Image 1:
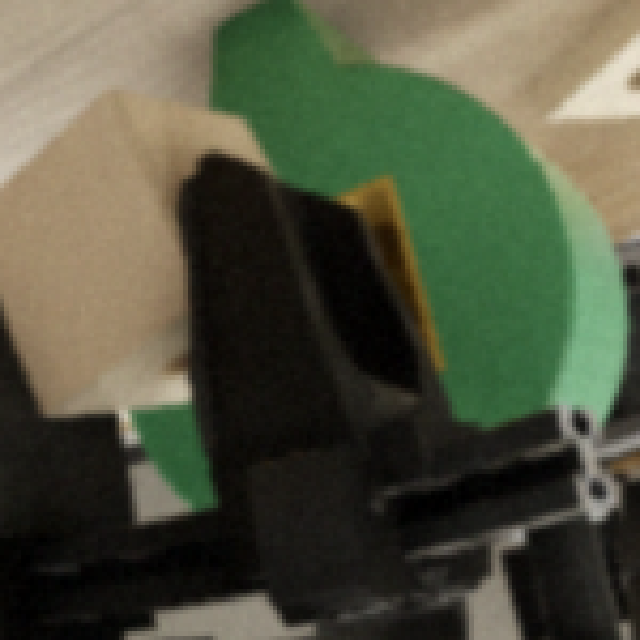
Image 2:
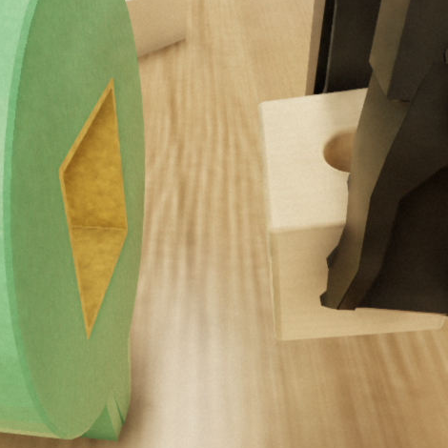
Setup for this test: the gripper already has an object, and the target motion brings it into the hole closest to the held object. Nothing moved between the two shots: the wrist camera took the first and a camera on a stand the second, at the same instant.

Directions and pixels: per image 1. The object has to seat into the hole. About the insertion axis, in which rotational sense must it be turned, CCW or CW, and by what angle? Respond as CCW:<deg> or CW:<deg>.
CW:13

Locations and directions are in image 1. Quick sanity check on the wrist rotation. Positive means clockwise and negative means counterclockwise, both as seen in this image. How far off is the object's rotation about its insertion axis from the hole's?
-13°

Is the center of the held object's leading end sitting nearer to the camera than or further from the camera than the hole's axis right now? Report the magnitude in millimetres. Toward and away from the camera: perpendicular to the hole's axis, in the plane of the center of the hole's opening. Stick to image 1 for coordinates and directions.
2 mm further

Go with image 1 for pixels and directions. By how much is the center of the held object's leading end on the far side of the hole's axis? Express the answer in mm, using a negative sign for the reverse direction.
2

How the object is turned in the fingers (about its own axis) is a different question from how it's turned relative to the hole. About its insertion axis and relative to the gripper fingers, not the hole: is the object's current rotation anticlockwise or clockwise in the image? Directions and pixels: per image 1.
anticlockwise

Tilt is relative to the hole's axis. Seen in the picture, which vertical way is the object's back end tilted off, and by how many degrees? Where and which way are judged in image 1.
Down, 9°

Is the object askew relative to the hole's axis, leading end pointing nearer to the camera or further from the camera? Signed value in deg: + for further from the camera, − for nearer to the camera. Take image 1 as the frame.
-1

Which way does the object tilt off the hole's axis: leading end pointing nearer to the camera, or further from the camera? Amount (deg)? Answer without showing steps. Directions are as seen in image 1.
1° nearer
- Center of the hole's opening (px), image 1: (321, 306)
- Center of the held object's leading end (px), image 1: (215, 263)
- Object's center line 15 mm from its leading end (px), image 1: (148, 261)
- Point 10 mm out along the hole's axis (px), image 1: (292, 297)
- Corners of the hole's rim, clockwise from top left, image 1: (220, 251), (385, 185), (434, 364), (256, 421)
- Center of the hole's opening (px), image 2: (100, 207)
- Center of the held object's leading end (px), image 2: (265, 225)
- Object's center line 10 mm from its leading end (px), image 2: (323, 219)
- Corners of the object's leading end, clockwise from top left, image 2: (255, 100), (267, 231), (274, 342), (264, 220)
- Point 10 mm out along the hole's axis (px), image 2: (154, 209)
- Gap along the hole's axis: 30 mm
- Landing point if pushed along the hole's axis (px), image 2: (103, 216)
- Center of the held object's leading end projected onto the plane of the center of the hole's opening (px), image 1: (312, 293)
